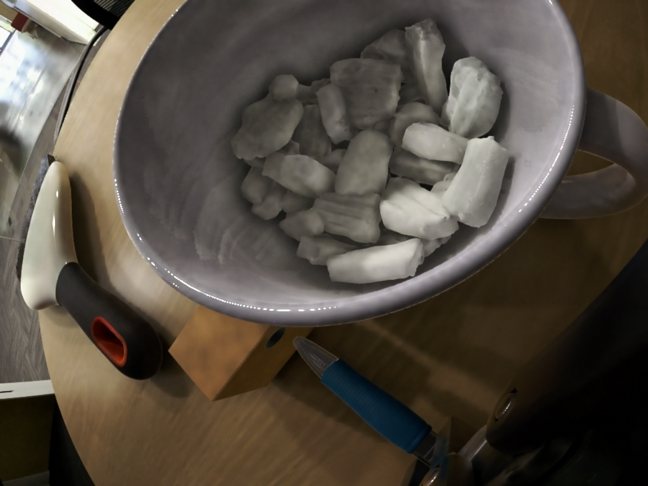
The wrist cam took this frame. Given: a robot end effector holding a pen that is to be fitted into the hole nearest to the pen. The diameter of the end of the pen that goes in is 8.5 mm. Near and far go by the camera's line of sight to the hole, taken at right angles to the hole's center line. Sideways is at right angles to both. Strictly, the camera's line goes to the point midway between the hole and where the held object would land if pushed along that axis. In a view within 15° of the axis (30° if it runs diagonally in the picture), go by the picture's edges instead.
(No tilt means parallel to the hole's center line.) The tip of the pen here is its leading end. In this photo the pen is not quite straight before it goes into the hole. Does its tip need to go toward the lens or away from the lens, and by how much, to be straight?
Toward the lens, 12.6°
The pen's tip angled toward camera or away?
away
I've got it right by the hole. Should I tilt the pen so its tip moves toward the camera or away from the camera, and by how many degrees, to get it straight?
Tip toward the camera, 12.6°
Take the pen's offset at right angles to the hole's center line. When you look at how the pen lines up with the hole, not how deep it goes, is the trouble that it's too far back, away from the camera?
Yes
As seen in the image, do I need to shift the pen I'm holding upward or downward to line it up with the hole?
downward
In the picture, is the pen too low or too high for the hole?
It's too high in the picture.
